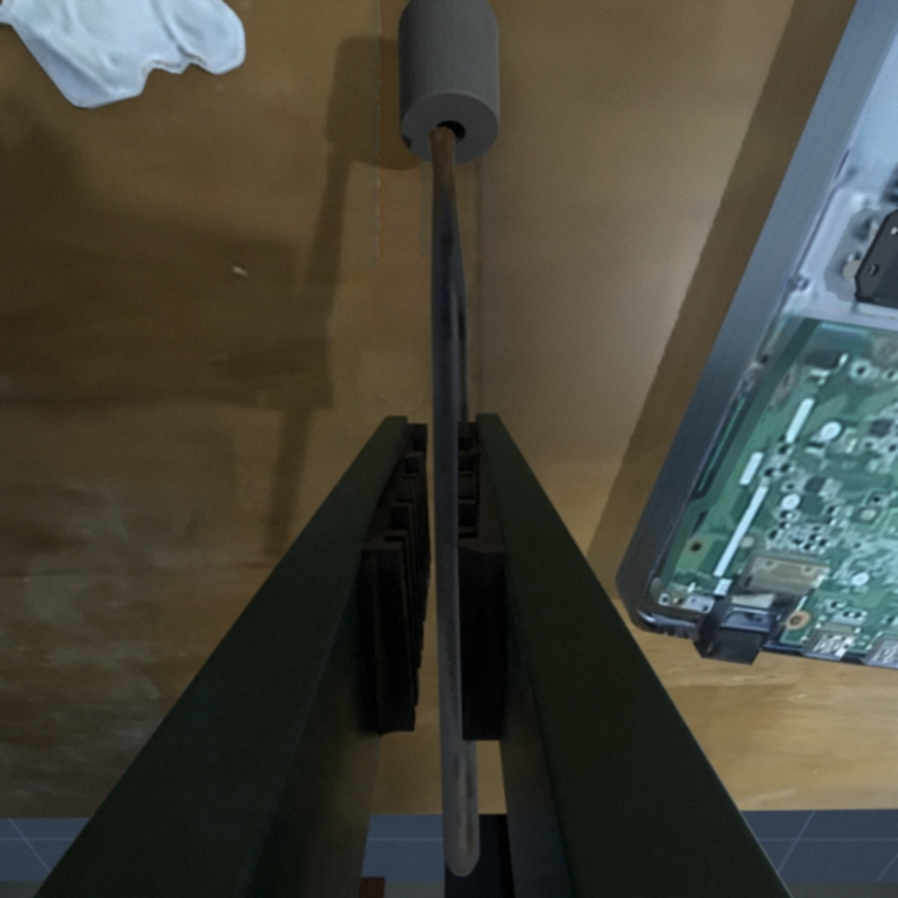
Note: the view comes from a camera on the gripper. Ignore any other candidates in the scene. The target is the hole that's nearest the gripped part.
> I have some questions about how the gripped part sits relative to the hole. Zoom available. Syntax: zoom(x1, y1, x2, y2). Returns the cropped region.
zoom(280, 0, 650, 370)
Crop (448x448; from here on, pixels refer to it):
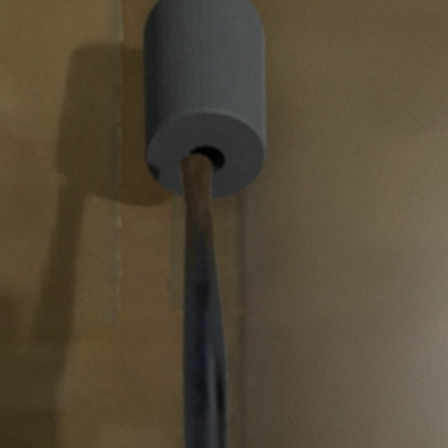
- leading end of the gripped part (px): (195, 165)
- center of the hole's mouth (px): (205, 161)
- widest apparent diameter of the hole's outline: 40 px
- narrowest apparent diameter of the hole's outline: 29 px
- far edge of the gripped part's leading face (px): (195, 176)
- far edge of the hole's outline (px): (205, 175)
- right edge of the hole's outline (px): (225, 160)
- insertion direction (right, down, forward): [-0.02, -1.00, -0.01]
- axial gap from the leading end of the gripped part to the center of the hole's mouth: 6.4 mm
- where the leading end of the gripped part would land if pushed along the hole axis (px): (194, 125)
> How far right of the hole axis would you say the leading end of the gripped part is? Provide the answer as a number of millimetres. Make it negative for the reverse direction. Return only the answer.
-1.6
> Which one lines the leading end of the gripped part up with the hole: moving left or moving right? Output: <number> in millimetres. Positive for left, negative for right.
-1.6
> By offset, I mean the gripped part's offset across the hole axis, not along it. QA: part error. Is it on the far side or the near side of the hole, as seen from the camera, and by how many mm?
Near side, 7.8 mm
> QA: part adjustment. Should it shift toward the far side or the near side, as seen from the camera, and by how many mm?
Far side, 7.8 mm
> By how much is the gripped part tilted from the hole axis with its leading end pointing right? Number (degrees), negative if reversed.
-1
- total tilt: 1°
